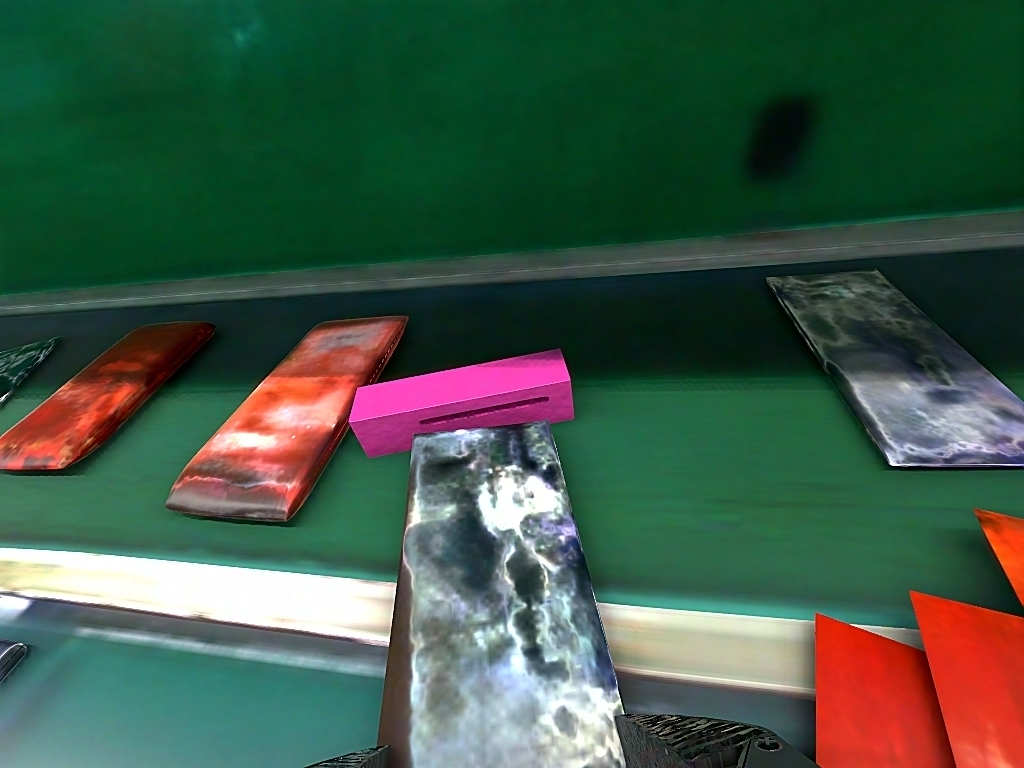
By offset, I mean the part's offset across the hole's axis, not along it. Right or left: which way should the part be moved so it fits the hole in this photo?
right

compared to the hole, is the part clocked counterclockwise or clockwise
clockwise

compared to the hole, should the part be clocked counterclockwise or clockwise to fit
counterclockwise

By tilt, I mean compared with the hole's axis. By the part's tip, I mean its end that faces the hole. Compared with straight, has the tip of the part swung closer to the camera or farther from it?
farther

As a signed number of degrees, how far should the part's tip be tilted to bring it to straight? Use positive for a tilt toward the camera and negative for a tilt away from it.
+3°

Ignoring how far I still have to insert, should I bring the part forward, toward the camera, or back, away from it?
I should bring it forward.

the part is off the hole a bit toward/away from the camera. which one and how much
away, 2 mm
